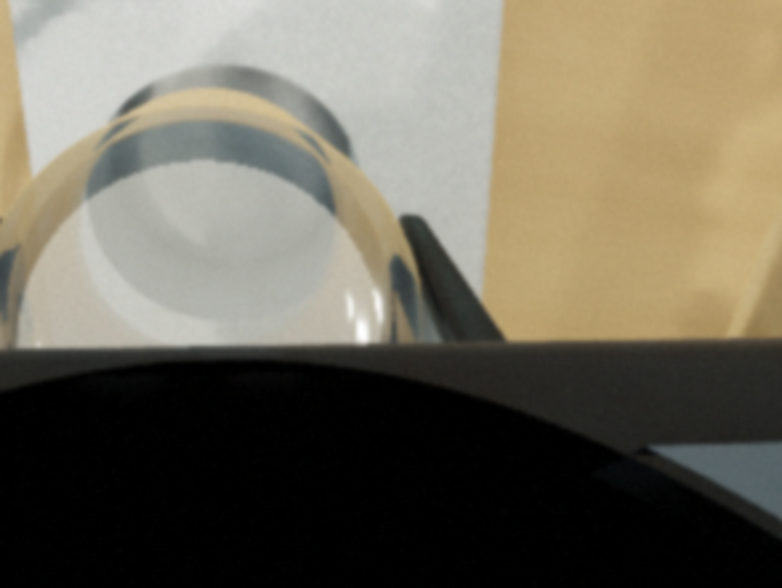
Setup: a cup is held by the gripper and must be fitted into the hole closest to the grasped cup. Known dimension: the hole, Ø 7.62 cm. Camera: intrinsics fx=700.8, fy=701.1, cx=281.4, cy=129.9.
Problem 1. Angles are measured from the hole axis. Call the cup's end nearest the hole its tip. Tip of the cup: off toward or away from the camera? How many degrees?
Away, 14°
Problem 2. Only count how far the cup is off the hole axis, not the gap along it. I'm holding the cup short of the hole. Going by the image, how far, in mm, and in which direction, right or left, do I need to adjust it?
3.0 mm, right
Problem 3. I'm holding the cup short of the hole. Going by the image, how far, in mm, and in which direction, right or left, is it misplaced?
3.0 mm, left
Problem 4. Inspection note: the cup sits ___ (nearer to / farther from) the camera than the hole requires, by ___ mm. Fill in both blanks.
Farther from, 3.7 mm
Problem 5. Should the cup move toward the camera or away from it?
toward
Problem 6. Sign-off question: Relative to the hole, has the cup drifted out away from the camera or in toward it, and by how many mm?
Out away from the camera, 3.7 mm
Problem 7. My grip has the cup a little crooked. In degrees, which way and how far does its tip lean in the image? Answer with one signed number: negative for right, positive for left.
2°
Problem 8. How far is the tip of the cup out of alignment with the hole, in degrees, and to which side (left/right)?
2 degrees, left
